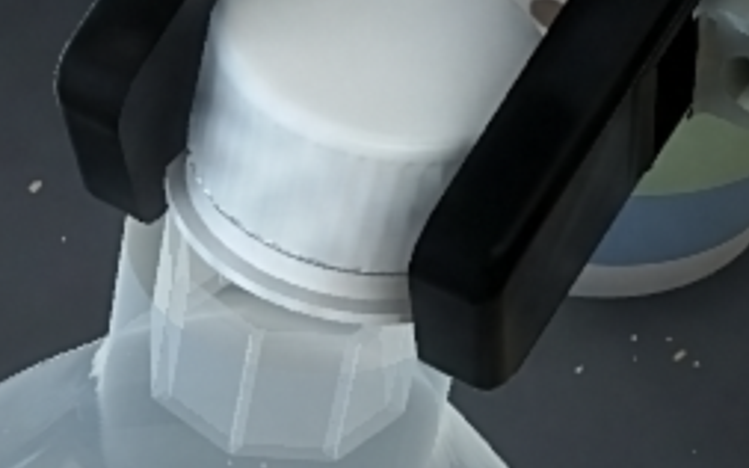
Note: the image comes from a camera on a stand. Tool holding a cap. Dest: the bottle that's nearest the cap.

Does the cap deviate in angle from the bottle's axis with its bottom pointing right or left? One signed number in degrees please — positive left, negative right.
1

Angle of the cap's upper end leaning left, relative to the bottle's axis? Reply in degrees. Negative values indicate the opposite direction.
-1

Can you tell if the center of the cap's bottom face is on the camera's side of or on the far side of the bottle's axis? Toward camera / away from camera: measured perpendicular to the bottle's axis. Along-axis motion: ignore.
Camera's side

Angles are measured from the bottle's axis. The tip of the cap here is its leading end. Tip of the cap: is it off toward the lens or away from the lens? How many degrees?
Toward the lens, 5°

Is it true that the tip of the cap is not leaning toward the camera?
No
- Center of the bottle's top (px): [298, 251]
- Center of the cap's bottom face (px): [343, 208]
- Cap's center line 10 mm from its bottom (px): [368, 106]
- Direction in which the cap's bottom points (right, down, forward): [-0.08, 0.76, 0.65]
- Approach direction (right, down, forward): [-0.03, 0.70, 0.71]
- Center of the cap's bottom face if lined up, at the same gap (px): [312, 179]
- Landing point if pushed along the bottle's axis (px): [328, 281]
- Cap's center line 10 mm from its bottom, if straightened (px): [363, 113]
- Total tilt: 6°
